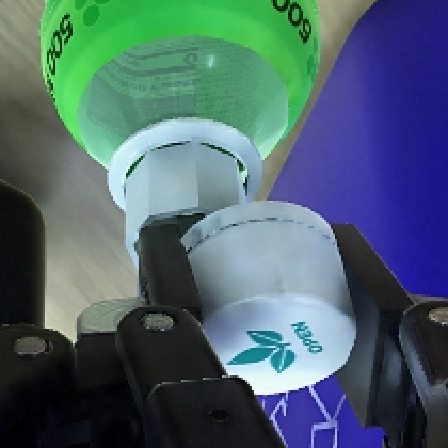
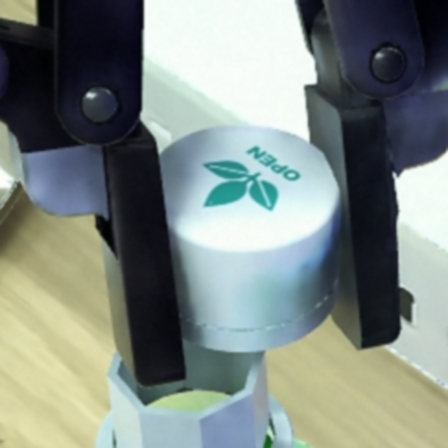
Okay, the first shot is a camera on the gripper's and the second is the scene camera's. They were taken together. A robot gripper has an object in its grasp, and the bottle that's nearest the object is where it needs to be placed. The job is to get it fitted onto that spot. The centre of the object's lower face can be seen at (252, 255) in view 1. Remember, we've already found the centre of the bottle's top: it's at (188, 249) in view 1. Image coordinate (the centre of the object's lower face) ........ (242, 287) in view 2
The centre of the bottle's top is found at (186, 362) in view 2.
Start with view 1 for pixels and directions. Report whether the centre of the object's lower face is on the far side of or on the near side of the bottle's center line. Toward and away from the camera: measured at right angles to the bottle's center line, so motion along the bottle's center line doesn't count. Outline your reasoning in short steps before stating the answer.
View 1: leading end at (252, 255), bottle at (188, 249)
View 2: leading end at (242, 287), bottle at (186, 362)
Let g be the gap along the axis, d the offset away from view 1's camera, and s the offset to the right in view 1
s ≈ 11.8 mm
In view 1 it looks 1.7 mm out along the axis: 0.77 g + 0.63 d - 0.03 s = 1.7
In view 2 it looks 10.7 mm out along the axis: 0.69 g - 0.69 d + 0.22 s = 10.7
Solving: g = 6.8 mm, d = -5.0 mm
Final answer: Near side
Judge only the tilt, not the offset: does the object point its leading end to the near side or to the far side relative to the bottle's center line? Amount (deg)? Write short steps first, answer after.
If it were straight, the object would be seen about 51° from end-on
It's seen about 51° from end-on
Its rear end leans 51 - 51 = 0°
Final answer: 0°
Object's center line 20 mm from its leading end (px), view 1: (269, 346)
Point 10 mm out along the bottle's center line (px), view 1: (190, 290)
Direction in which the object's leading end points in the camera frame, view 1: [-0.03, -0.75, 0.66]
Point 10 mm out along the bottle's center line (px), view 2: (181, 316)
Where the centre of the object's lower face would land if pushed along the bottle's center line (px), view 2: (244, 317)
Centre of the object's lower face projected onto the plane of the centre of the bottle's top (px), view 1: (249, 227)
